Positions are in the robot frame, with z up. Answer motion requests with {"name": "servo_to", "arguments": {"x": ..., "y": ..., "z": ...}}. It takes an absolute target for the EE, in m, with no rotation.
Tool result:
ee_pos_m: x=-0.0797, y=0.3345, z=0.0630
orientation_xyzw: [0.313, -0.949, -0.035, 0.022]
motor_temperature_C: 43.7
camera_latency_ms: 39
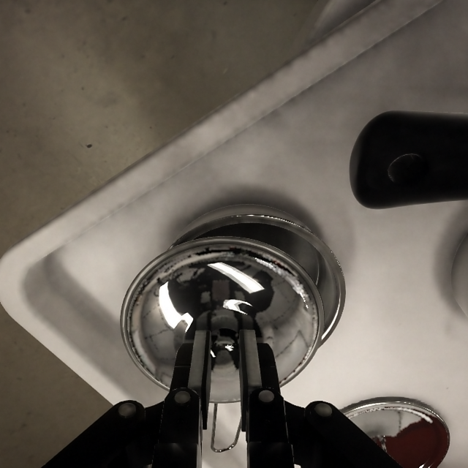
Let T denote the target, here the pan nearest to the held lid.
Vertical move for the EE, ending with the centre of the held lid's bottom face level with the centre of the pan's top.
{"name": "servo_to", "arguments": {"x": -0.0797, "y": 0.3345, "z": 0.0474}}
